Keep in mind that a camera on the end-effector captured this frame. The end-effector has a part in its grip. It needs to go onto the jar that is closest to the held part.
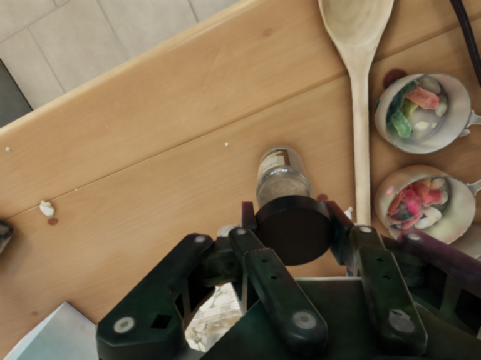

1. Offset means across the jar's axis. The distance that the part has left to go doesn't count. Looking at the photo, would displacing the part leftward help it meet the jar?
Yes

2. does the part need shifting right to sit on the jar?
no

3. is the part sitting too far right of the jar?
yes

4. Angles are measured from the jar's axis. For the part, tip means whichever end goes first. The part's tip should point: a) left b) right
b

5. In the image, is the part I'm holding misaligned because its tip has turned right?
No

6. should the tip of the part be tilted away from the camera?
yes

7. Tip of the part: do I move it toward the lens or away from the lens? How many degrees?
Away from the lens, 14°
